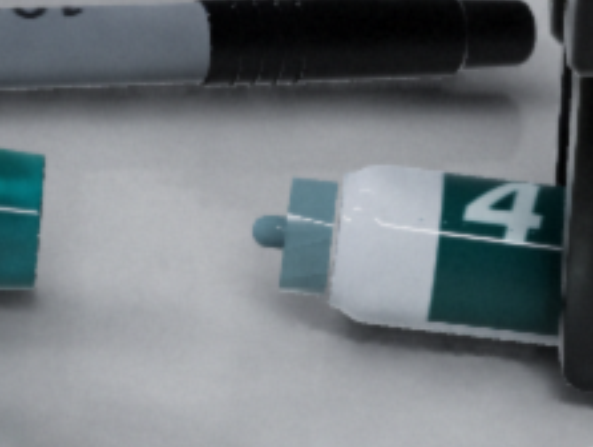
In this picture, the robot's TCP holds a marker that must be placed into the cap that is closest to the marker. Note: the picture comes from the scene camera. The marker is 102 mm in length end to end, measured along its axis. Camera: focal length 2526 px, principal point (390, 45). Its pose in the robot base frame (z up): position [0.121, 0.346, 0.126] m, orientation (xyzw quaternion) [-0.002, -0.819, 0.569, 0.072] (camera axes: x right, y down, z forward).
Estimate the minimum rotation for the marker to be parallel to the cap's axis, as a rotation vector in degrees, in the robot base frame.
[0, 0, 6]

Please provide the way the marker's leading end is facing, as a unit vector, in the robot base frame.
[0.99, -0.11, 0.01]

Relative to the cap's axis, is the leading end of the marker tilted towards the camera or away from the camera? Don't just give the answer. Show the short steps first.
If it were straight, the marker would be seen about 94° from end-on
It's seen about 89° from end-on
Its rear end leans 94 - 89 = 5° towards the camera, so its leading end points away from the camera
Final answer: Away

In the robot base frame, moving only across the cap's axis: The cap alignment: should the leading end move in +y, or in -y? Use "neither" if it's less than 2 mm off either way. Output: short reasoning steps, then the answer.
Move down in the image ≈ 0.8 mm, along [0.00, 0.42, -0.91]
Move away from the camera ≈ 1.7 mm, along [0.00, -0.91, -0.42]
y: 0.8 × 0.42 + 1.7 × -0.91 = -1.2 mm
Final answer: neither

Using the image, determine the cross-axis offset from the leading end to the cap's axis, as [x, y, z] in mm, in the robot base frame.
[0.0, -1.2, -1.4]

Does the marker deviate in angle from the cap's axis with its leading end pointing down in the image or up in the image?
Up

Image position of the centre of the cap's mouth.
(40, 221)

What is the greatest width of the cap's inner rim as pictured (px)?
122

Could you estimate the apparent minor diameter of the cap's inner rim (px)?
2

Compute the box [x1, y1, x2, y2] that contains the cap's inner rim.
[35, 161, 45, 283]

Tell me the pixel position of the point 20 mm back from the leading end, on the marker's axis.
(433, 251)

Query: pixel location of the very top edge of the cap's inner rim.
(45, 160)

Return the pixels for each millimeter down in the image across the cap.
9.2

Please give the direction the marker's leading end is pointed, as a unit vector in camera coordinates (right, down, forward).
[-0.99, -0.12, -0.02]

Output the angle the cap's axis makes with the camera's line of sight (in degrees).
89

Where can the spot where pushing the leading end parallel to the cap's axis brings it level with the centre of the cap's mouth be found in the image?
(40, 214)

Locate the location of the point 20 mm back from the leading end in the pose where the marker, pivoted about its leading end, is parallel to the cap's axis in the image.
(432, 242)

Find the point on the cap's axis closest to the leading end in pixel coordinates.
(250, 236)
